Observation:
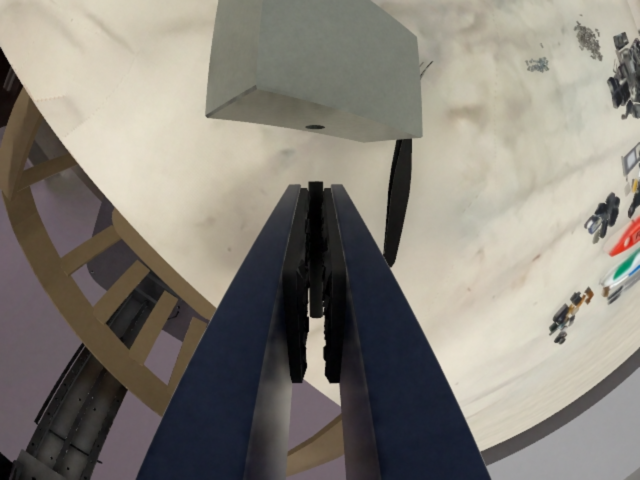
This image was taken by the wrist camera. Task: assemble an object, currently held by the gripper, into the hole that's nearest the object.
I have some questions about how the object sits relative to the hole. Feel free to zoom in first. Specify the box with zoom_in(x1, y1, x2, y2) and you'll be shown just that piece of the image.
zoom_in(180, 40, 420, 280)
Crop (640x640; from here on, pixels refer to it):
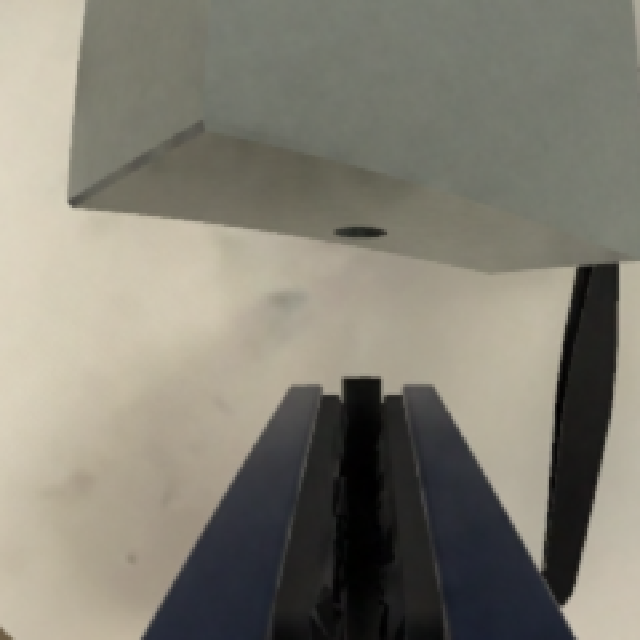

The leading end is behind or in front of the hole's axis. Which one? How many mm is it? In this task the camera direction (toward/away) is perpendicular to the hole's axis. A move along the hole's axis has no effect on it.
Behind, 8 mm

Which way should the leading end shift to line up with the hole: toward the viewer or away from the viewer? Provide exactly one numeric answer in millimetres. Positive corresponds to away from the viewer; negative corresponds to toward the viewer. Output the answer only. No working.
-8

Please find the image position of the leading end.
x=362, y=377

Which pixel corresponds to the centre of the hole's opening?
x=360, y=232

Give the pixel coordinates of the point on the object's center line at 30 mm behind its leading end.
x=363, y=623

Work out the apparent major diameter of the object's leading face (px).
40 px

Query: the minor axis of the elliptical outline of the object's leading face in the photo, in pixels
1 px

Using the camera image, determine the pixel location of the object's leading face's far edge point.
x=361, y=378

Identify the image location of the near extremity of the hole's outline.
x=360, y=226

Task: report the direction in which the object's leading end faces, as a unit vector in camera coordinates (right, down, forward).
[0.00, -0.98, -0.17]

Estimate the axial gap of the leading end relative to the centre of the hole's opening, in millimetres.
16 mm

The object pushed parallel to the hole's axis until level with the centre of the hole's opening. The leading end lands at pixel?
x=363, y=247

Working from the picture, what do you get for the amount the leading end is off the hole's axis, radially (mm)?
8 mm
